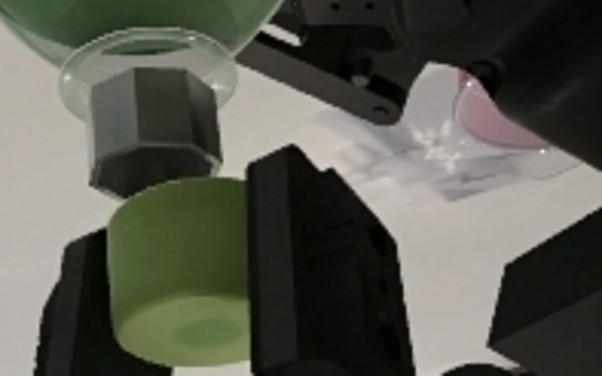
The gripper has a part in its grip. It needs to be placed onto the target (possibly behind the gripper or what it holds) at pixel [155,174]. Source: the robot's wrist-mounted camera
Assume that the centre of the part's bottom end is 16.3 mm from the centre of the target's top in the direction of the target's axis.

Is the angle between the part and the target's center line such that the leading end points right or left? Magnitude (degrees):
0 degrees
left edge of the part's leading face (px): [107, 235]
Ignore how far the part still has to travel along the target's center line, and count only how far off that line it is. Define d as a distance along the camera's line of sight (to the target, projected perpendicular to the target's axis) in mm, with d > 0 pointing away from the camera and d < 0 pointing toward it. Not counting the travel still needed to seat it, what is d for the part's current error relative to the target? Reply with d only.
-12.0
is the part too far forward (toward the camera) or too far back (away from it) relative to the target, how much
too far forward, 12.0 mm
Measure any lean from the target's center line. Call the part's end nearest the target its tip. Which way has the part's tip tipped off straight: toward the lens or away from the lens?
Away from the lens, by 5°.
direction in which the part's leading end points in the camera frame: [-0.04, -0.86, 0.50]
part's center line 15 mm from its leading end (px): [207, 315]
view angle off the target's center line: 62 degrees
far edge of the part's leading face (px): [201, 270]
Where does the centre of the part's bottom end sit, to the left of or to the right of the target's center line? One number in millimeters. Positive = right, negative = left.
6.7
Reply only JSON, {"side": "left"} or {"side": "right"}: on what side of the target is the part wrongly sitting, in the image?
{"side": "right"}
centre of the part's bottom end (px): [199, 227]
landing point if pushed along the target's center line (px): [191, 137]
